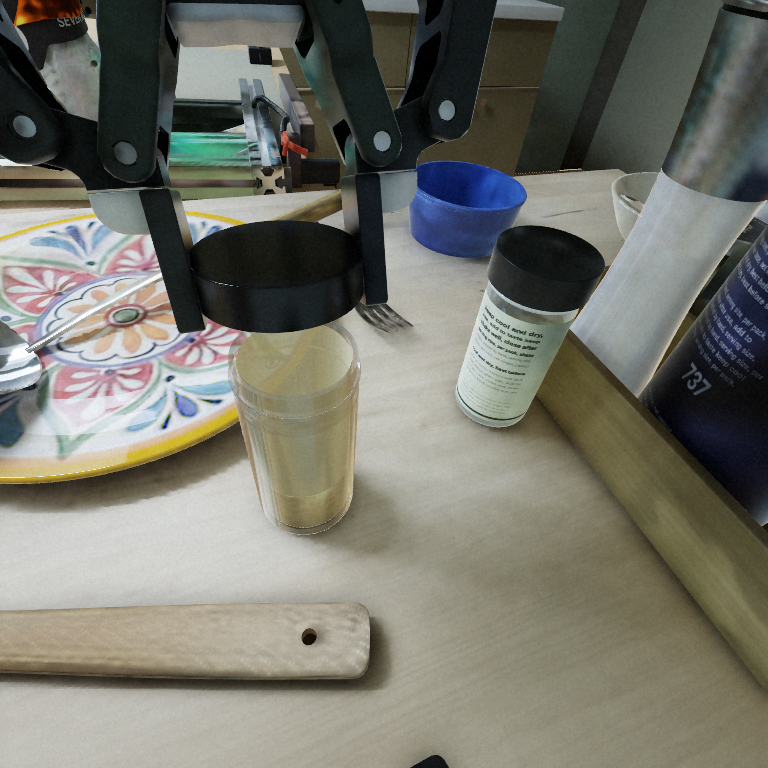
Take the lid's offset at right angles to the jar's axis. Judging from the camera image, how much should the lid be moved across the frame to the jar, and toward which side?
2 mm toward the right

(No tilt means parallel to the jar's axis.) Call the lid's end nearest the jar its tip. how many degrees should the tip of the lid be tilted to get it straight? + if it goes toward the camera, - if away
-8°
